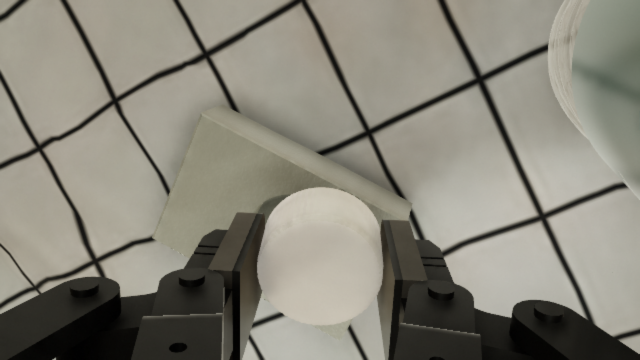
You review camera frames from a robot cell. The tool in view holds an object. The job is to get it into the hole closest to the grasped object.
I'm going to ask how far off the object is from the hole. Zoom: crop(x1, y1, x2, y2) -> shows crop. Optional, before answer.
crop(160, 30, 490, 360)
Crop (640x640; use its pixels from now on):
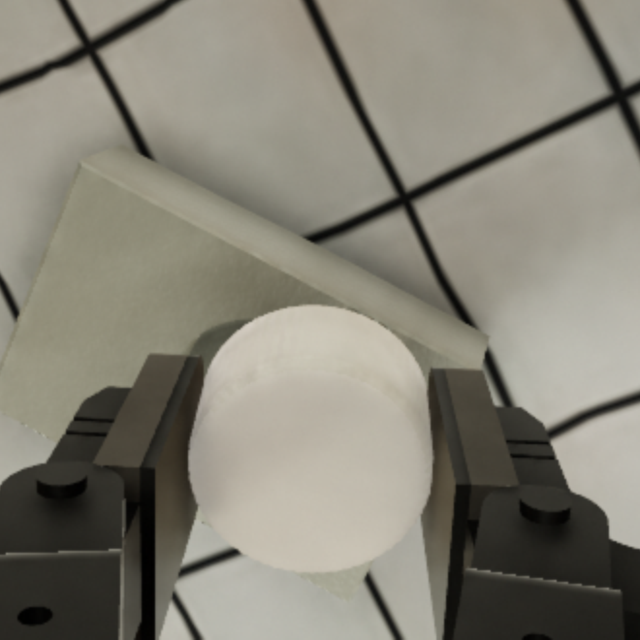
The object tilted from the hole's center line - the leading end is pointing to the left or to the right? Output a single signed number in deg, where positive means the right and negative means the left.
-11
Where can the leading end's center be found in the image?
[314, 410]
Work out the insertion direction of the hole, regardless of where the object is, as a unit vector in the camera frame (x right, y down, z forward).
[0.23, -0.26, 0.94]
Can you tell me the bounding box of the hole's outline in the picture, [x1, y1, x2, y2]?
[165, 319, 354, 502]
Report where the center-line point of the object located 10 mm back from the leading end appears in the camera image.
[312, 446]
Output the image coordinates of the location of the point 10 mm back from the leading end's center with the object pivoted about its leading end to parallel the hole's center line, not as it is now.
[297, 437]
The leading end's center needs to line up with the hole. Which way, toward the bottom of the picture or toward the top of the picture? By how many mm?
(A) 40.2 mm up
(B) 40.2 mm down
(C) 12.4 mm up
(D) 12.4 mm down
D
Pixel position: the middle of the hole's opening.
[258, 413]
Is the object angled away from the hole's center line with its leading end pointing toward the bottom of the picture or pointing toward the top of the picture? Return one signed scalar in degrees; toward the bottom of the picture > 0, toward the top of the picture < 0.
-6
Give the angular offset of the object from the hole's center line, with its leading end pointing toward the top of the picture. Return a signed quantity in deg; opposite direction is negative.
6
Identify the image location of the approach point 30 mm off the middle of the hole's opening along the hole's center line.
[201, 489]
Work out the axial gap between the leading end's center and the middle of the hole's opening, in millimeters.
27.7
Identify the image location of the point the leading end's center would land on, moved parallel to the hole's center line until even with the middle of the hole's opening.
[353, 348]
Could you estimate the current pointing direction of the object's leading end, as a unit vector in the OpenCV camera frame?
[0.04, -0.37, 0.93]
